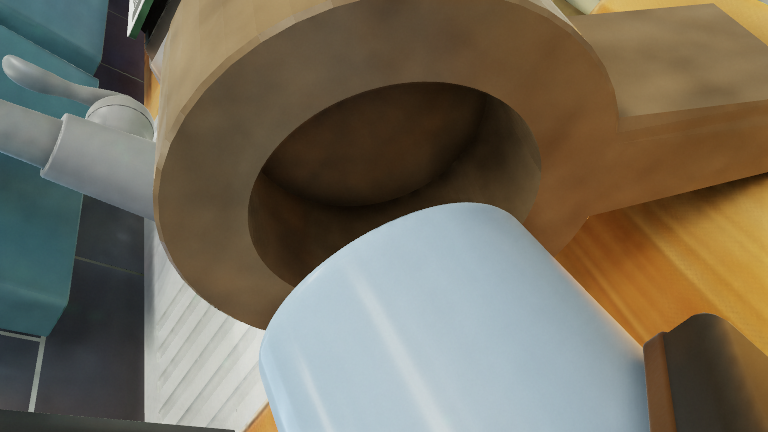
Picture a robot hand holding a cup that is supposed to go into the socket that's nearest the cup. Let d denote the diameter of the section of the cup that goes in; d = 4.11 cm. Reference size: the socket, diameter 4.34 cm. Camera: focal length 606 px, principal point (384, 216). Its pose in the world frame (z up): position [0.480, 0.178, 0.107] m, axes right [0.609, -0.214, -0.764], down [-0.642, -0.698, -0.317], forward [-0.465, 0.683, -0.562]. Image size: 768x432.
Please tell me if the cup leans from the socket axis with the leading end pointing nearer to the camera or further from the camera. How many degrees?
nearer, 8 degrees
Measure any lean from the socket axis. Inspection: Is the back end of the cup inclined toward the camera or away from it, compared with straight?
The back end is inclined 8° away from the camera.
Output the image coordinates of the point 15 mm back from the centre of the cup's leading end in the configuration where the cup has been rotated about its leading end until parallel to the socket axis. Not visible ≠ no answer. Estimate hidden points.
(425, 409)
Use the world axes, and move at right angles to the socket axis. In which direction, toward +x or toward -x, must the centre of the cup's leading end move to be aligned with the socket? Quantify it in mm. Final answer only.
+x, 3.9 mm
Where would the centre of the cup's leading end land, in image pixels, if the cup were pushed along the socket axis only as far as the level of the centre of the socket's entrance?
(371, 222)
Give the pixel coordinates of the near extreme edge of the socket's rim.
(366, 90)
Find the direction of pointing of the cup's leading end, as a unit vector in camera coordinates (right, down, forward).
[-0.46, -0.69, 0.56]
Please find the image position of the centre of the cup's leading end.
(395, 304)
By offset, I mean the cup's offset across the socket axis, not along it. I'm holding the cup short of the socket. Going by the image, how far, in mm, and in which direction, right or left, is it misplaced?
4.4 mm, left
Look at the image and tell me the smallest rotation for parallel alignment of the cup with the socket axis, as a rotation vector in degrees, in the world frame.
[-14, 0, -6]
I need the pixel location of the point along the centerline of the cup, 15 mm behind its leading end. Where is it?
(455, 403)
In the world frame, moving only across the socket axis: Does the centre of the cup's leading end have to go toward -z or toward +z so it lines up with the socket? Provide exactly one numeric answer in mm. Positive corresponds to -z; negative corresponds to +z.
2.1
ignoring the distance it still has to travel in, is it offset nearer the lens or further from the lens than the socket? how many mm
further from the lens, 0.8 mm
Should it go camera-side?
Yes.
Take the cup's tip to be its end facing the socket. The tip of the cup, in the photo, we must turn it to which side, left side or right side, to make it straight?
right
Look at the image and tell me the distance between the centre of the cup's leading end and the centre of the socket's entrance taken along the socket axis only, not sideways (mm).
15.1 mm
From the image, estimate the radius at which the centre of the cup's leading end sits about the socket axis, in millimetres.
4.5 mm
